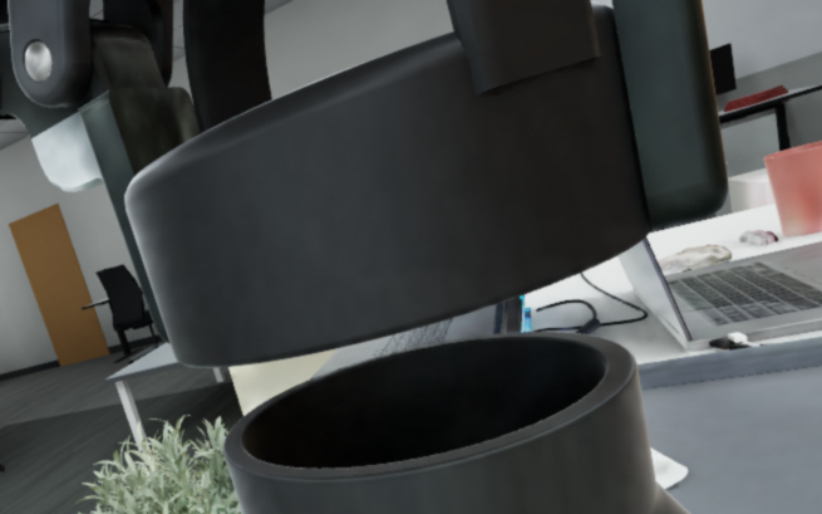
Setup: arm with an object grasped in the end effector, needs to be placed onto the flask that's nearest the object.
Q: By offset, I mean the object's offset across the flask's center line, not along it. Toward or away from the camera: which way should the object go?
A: Toward the camera
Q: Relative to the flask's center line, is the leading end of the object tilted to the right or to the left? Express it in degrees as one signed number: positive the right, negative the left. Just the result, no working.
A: 1
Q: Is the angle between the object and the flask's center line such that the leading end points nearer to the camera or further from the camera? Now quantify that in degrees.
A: 0°
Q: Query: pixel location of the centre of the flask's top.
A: (406, 393)
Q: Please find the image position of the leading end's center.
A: (387, 292)
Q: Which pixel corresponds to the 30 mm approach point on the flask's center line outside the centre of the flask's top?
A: (350, 169)
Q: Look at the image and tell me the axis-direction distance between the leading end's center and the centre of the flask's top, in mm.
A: 13
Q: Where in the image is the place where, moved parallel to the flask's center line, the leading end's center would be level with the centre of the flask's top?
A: (410, 385)
